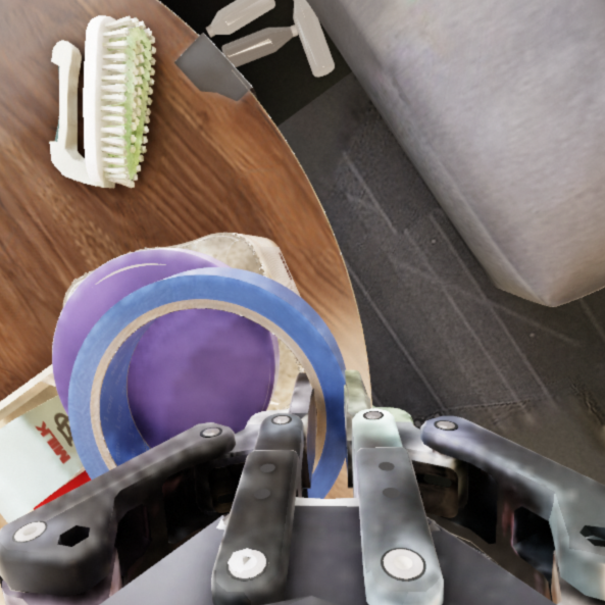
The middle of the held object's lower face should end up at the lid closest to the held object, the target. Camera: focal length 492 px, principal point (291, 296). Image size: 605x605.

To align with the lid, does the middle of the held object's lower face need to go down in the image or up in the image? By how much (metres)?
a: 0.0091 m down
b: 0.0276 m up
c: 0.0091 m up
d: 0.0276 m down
c

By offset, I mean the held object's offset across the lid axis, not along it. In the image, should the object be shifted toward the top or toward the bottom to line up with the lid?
Toward the top

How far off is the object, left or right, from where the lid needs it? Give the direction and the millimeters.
26.2 mm right

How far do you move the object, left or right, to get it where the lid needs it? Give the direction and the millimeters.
26.2 mm left

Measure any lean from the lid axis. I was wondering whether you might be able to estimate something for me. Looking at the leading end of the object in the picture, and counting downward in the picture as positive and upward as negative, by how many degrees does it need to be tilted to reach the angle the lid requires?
+4°
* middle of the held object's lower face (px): (221, 393)
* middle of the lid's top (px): (160, 365)
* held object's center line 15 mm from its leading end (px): (212, 408)
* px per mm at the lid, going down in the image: 2.4
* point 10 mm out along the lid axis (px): (152, 371)
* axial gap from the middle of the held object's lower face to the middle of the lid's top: 0.0069 m
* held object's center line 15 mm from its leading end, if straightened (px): (212, 405)
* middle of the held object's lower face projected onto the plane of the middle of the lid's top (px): (225, 388)
